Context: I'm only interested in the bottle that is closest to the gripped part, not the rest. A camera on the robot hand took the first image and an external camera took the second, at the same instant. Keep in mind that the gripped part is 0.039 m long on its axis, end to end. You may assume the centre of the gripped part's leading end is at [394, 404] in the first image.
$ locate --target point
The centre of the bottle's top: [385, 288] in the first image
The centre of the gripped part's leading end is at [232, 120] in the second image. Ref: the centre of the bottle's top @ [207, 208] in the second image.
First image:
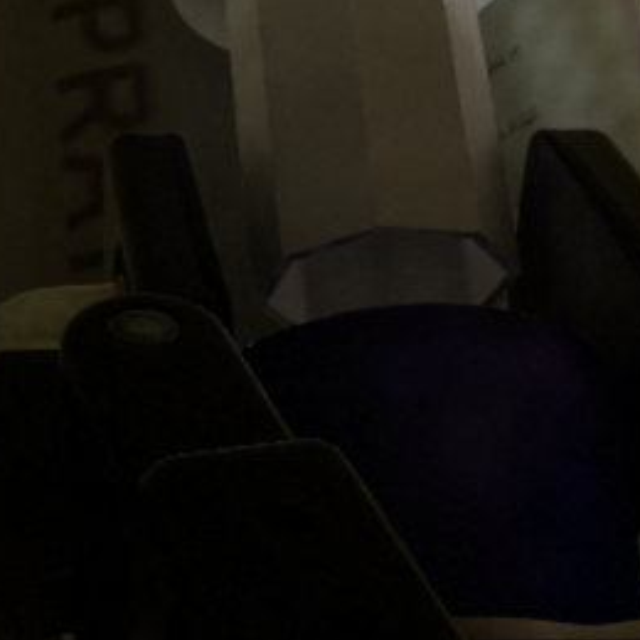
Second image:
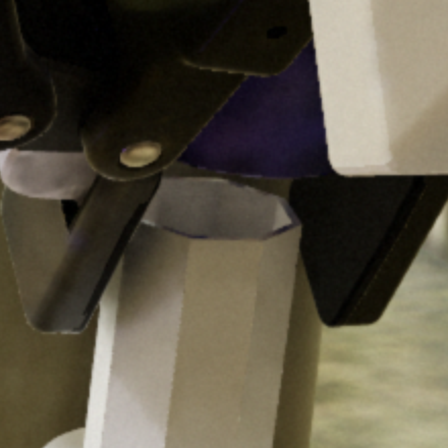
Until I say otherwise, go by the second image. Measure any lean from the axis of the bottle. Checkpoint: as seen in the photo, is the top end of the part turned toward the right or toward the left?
right
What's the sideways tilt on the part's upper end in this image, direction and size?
Right, 2.7°
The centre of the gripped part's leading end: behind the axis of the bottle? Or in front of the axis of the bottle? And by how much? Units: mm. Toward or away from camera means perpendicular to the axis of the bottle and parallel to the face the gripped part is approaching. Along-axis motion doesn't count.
in front, 1.2 mm
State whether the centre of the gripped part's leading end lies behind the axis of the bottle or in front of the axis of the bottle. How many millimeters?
in front, 1.2 mm
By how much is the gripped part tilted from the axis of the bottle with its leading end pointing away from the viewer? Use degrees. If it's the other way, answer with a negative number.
3.6
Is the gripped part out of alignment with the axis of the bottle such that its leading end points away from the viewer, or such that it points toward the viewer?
away
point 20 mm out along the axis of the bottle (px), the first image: [413, 497]
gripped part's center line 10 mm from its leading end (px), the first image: [408, 511]
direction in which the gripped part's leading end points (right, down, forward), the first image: [0.00, -0.84, 0.54]
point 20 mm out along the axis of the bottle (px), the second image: [227, 55]
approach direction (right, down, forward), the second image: [-0.11, 0.92, 0.37]
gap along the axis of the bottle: 12.2 mm
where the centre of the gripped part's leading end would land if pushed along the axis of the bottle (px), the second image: [220, 212]
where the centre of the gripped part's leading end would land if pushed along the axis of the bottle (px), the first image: [377, 279]
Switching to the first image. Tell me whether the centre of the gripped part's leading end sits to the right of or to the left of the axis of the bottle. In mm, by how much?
left, 0.6 mm
